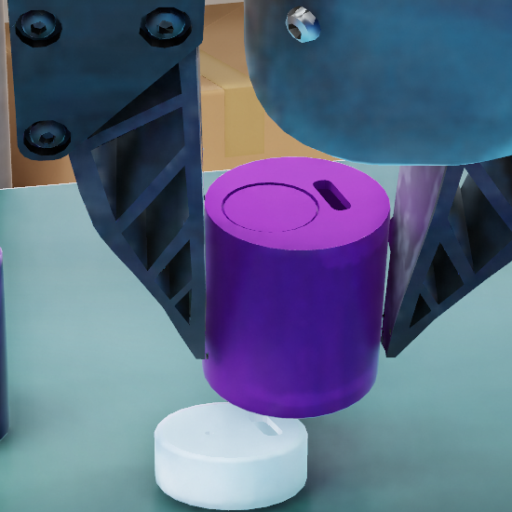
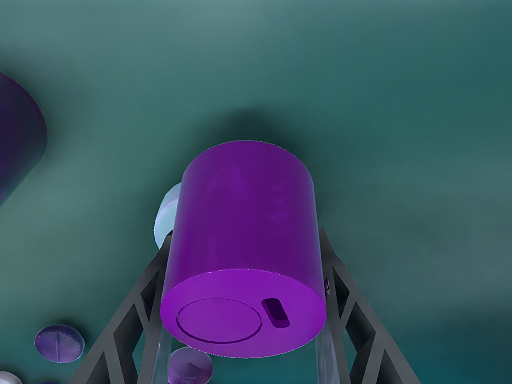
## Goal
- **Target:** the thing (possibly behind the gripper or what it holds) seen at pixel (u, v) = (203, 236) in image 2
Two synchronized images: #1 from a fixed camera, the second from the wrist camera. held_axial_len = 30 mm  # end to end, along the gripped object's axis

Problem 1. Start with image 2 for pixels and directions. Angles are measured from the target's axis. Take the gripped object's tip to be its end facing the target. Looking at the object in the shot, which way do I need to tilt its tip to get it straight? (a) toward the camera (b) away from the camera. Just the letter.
b
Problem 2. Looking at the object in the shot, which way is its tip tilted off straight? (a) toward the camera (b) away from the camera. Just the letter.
a
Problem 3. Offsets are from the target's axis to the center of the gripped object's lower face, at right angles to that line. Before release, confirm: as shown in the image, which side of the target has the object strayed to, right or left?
Right
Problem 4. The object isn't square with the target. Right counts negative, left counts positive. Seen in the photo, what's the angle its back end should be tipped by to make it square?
2°
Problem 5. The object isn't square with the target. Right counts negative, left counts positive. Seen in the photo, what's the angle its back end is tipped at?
-2°
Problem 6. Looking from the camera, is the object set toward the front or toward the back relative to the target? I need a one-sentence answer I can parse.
It is set toward the front.
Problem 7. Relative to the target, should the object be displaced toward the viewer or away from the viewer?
Away from the viewer
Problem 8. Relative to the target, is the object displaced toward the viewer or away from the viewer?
Toward the viewer
